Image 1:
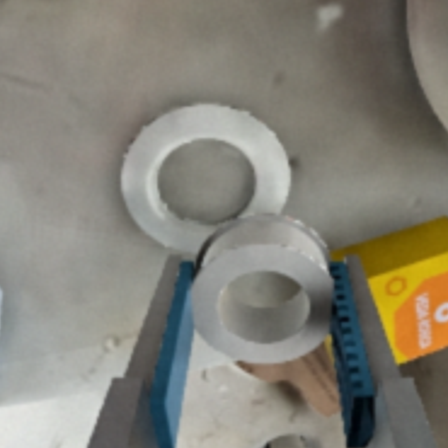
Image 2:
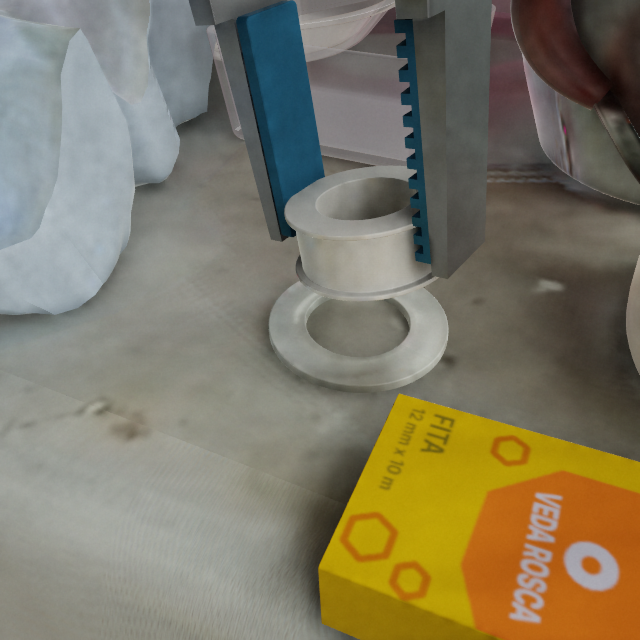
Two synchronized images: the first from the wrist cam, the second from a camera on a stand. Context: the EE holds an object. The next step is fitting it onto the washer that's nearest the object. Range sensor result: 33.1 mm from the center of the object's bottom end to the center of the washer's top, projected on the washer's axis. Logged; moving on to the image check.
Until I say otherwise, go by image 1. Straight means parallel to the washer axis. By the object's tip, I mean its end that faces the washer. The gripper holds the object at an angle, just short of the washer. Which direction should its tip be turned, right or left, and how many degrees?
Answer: Left, 9 degrees
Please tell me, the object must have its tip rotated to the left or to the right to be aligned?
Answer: To the left.
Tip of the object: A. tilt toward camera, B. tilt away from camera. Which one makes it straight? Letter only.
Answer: A
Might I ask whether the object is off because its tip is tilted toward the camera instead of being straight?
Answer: No
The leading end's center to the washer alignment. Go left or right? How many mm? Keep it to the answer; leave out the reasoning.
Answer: left, 10 mm
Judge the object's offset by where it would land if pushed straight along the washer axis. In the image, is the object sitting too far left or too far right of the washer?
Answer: Right
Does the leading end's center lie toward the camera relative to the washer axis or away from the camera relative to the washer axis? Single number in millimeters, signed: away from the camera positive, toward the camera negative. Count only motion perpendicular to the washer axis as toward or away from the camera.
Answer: 14
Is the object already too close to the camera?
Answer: No
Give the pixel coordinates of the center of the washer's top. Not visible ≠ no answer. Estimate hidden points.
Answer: (206, 183)
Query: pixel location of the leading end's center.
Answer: (264, 274)
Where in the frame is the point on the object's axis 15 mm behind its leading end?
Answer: (263, 307)
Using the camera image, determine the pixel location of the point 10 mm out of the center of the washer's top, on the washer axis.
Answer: (208, 198)
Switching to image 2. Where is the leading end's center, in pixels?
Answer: (373, 259)
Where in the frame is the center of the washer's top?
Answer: (357, 319)
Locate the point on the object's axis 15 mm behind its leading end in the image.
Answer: (366, 199)
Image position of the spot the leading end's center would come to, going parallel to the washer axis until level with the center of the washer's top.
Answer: (371, 361)
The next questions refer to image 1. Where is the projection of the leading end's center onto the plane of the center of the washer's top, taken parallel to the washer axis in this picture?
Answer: (247, 215)
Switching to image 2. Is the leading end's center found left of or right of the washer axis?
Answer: right
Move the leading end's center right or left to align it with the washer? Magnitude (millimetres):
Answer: left, 4 mm
